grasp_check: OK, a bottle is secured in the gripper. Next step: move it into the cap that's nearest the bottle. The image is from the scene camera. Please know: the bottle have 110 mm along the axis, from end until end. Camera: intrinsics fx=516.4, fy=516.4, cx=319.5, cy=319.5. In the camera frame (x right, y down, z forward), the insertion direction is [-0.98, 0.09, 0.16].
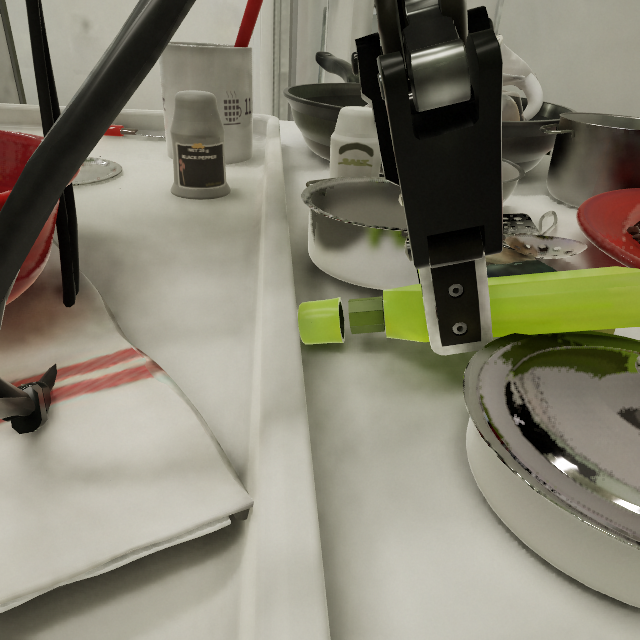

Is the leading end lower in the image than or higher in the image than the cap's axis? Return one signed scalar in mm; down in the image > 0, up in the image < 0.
-1.1

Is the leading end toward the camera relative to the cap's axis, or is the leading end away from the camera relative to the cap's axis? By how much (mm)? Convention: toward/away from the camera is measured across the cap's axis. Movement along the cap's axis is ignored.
Unclear from this view: probably between 14.0 mm toward and 1.0 mm away. A closer look or another angle would help.

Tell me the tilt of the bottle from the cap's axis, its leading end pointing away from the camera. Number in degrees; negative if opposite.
0

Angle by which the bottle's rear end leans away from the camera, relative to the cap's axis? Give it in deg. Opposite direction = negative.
0

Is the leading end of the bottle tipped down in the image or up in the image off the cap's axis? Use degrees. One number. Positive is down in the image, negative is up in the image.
0
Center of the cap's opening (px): (341, 320)
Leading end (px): (350, 316)
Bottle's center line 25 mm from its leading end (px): (411, 311)
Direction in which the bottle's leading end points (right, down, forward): [-0.98, 0.08, 0.16]

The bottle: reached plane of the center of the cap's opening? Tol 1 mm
No
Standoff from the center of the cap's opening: 4.3 mm
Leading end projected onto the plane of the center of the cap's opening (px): (340, 317)
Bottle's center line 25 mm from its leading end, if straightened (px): (411, 311)
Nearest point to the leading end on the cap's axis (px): (351, 319)
